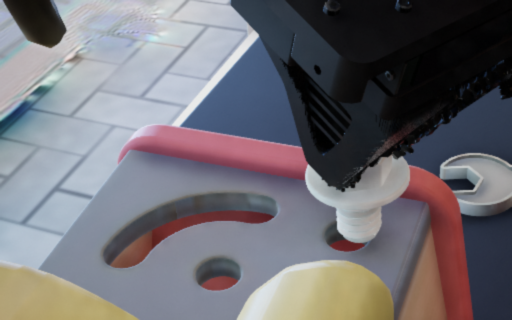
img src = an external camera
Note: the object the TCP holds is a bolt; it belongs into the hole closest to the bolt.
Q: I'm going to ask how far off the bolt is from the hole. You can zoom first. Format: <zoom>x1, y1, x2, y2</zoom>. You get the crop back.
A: <zoom>310, 160, 420, 270</zoom>
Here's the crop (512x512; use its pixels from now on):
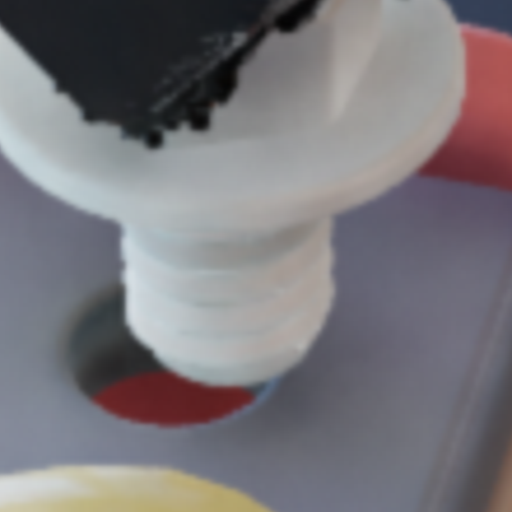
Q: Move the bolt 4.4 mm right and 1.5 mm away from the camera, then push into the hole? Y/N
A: No. That move goes the wrong way. Shift the bolt 4.4 mm left and 1.5 mm away from the camera. Then push it straight in.
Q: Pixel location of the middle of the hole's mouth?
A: (172, 351)
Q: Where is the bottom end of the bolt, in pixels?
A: (231, 327)
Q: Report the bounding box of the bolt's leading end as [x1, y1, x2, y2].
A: [138, 267, 324, 388]
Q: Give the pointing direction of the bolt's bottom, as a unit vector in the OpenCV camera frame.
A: [0.09, 0.80, 0.59]
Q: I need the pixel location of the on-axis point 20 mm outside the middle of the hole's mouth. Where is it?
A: (165, 144)
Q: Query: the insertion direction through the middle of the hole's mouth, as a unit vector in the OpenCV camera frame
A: [0.08, 0.79, 0.60]
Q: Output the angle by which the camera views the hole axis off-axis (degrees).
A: 47.9°
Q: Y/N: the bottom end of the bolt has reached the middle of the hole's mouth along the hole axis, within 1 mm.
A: No
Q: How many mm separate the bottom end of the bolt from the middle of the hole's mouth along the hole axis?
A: 3.6 mm
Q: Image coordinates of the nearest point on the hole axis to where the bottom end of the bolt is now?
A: (171, 315)
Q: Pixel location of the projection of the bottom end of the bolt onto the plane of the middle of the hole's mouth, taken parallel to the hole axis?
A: (232, 363)
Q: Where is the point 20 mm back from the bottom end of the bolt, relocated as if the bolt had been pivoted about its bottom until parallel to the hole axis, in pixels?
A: (226, 116)
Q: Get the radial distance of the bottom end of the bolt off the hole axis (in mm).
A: 4.6 mm
